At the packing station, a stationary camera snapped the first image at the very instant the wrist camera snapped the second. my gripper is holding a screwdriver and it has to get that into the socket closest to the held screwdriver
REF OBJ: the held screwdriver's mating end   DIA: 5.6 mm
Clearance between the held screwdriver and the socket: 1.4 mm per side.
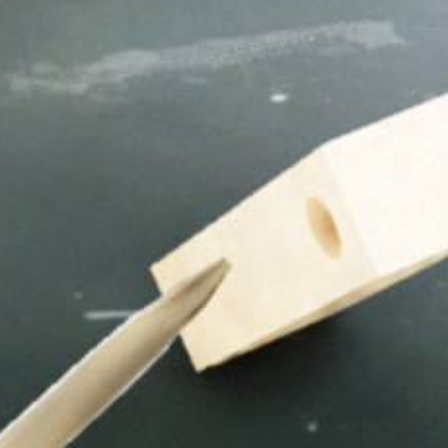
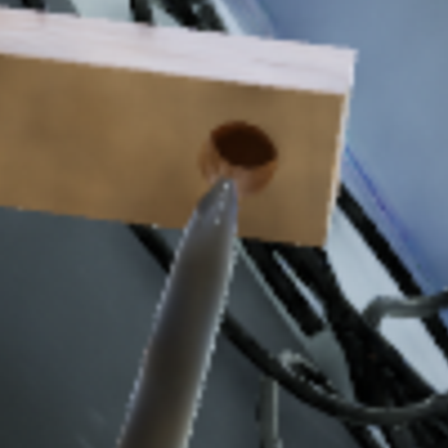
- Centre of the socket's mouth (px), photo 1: (323, 228)
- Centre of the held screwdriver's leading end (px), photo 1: (227, 261)
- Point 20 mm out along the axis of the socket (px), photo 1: (176, 290)
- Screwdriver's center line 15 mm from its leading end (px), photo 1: (136, 344)
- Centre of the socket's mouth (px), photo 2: (237, 160)
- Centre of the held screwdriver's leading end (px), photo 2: (226, 181)
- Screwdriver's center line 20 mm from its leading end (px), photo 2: (195, 291)
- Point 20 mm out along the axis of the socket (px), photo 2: (220, 206)
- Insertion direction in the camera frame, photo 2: [0.17, -0.34, 0.92]
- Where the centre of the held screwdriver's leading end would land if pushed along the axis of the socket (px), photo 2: (237, 153)
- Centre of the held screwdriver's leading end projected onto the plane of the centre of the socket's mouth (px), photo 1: (320, 222)
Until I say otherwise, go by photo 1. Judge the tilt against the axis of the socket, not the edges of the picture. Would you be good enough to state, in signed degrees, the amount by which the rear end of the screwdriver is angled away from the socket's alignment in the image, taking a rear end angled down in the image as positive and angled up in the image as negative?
+19°
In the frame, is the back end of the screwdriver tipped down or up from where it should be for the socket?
down
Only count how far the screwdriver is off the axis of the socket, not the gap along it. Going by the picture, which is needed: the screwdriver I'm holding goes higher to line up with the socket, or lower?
lower
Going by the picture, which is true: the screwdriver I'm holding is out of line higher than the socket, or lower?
higher
